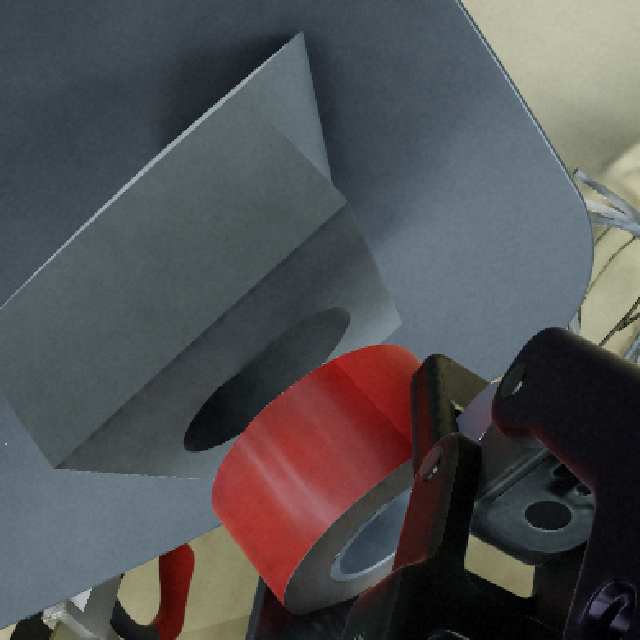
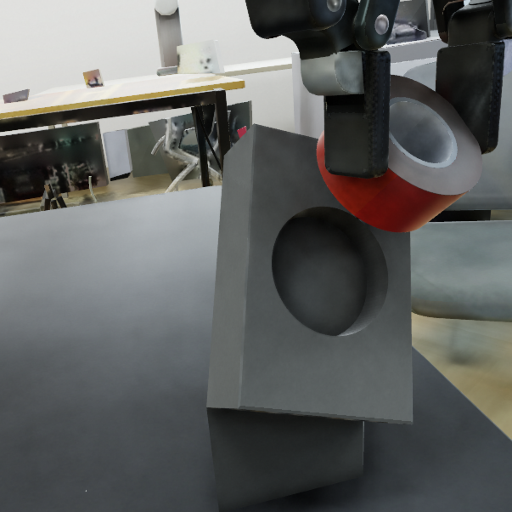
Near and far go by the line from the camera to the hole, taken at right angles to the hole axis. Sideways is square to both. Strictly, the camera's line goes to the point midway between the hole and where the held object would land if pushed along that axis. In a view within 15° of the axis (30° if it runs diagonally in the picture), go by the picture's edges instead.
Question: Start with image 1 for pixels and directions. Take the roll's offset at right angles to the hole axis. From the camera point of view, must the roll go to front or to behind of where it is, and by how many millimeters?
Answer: To behind, 32.7 mm
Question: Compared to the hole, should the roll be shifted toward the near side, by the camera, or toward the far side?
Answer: Toward the far side, 32.7 mm.
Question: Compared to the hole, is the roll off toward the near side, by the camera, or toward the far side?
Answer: Toward the near side, 32.7 mm.
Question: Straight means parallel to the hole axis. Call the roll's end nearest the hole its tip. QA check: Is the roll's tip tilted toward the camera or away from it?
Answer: The tip is tilted 15° away from the camera.
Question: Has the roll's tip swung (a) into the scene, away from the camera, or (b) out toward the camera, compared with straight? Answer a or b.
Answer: a
